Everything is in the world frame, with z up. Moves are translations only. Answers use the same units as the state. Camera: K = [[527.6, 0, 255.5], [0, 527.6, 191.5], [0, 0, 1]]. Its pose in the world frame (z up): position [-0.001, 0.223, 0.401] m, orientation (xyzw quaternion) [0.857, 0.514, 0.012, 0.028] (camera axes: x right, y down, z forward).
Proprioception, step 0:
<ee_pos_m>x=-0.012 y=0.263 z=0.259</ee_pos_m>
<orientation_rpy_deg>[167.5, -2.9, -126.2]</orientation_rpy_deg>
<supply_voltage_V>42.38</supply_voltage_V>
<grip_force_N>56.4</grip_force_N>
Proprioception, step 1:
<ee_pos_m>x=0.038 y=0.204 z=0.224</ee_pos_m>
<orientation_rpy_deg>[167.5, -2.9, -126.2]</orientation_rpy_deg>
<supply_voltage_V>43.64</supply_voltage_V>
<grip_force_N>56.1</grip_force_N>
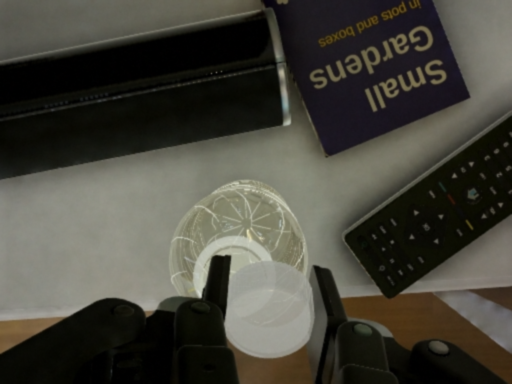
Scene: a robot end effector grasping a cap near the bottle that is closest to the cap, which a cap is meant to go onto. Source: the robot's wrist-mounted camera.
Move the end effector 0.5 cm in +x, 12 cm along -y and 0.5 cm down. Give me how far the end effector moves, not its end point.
x=0.005 y=-0.120 z=-0.005

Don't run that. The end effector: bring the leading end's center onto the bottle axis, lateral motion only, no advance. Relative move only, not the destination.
x=-0.006 y=-0.011 z=0.000
